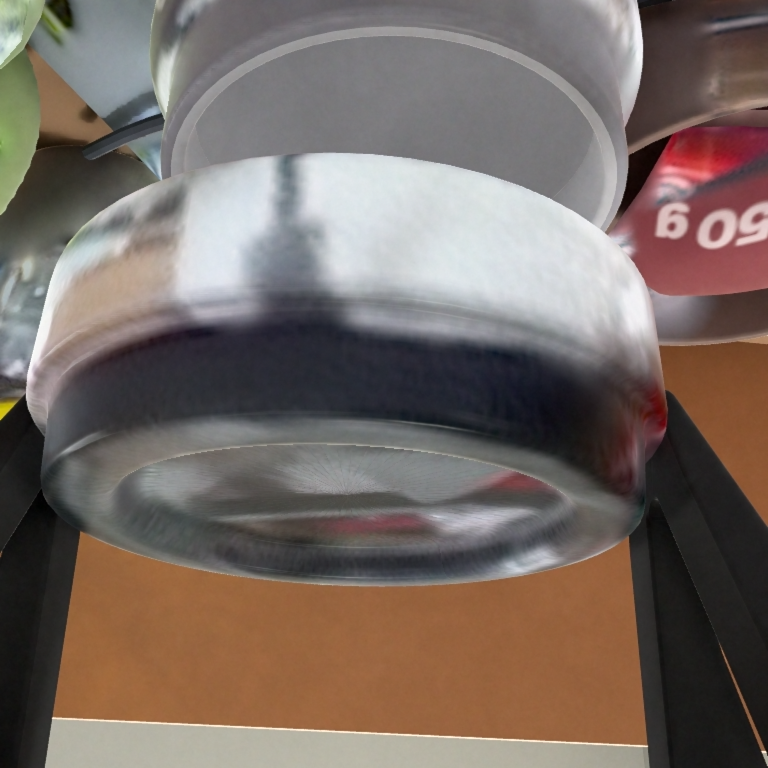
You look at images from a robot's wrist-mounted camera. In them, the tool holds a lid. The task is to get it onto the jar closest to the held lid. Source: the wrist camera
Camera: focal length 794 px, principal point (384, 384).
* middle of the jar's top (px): (392, 207)
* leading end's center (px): (354, 346)
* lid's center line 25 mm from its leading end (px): (346, 509)
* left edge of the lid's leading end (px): (69, 336)
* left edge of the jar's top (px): (164, 200)
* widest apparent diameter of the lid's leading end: 599 px
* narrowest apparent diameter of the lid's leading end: 299 px
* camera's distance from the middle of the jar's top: 14.5 cm
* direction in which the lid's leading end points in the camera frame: [0.03, -0.90, 0.43]
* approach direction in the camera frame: [0.02, -0.90, 0.43]
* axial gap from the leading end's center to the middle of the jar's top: 33.3 mm
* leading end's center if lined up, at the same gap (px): (389, 375)
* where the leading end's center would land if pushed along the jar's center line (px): (361, 170)
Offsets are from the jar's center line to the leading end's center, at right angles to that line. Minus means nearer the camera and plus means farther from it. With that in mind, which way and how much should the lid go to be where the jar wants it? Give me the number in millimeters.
+9.3 mm
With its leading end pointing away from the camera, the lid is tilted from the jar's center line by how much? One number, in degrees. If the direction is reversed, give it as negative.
0
